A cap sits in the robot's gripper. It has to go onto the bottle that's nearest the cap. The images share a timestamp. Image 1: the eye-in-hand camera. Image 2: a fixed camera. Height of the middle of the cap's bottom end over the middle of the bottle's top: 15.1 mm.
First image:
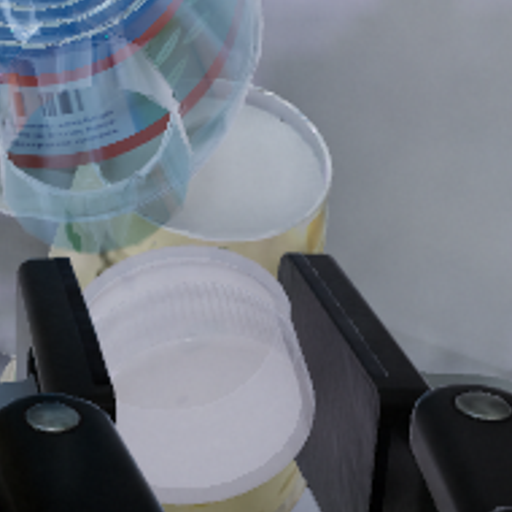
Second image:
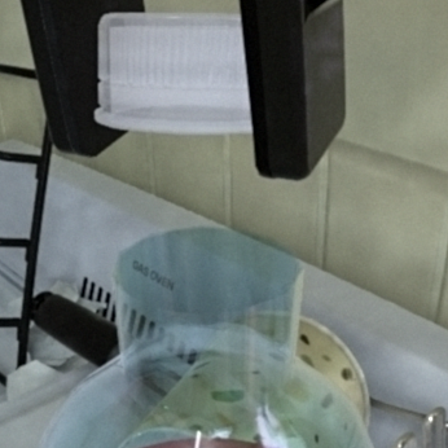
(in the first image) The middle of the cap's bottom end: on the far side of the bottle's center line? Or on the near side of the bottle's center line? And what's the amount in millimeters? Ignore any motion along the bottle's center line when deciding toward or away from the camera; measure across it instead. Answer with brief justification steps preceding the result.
The first image: leading end at (176, 338), bottle at (97, 172)
The second image: leading end at (195, 116), bottle at (206, 263)
Let g be the gap along the axis, d the offset away from the first image's camera, and s the offset to the right in the first image
s ≈ 4.0 mm
In the first image it looks 21.7 mm out along the axis: 0.49 g + 0.87 d - 0.02 s = 21.7
In the second image it looks 21.2 mm out along the axis: 0.89 g + 0.45 d + 0.07 s = 21.2
Solving: g = 15.2 mm, d = 16.5 mm
Final answer: far side, 16.5 mm

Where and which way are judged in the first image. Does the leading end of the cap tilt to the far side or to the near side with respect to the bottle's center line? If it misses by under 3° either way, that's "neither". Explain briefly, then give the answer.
Leading end at (176, 338)
10 mm back along its center line: (191, 396)
If it were straight, that would be at (191, 389)
The difference has a component of 6.5 px to the far side
At about 6.93 px/mm, that's 6.5 / 6.93 = 0.9 mm
Its tail end leans asin(0.9 / 10) = 5° that way, so its leading end points to the near side
Final answer: near side

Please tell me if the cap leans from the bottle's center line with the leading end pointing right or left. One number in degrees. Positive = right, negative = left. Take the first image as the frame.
1

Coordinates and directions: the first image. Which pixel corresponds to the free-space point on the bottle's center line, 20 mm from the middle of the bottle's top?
(118, 257)

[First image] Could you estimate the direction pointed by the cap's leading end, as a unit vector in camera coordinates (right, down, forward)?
[-0.03, -0.53, 0.85]

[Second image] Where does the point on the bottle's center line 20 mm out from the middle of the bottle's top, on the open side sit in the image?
(203, 111)

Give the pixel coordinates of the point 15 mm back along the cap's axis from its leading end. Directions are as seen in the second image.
(196, 13)

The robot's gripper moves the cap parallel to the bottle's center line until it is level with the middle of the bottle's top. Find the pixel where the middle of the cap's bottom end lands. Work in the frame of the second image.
(197, 213)

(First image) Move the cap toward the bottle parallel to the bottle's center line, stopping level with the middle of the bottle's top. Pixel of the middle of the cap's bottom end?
(156, 270)

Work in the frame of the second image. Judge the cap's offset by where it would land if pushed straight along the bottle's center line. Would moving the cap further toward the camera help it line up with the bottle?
Yes

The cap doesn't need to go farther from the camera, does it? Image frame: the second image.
No, it doesn't.
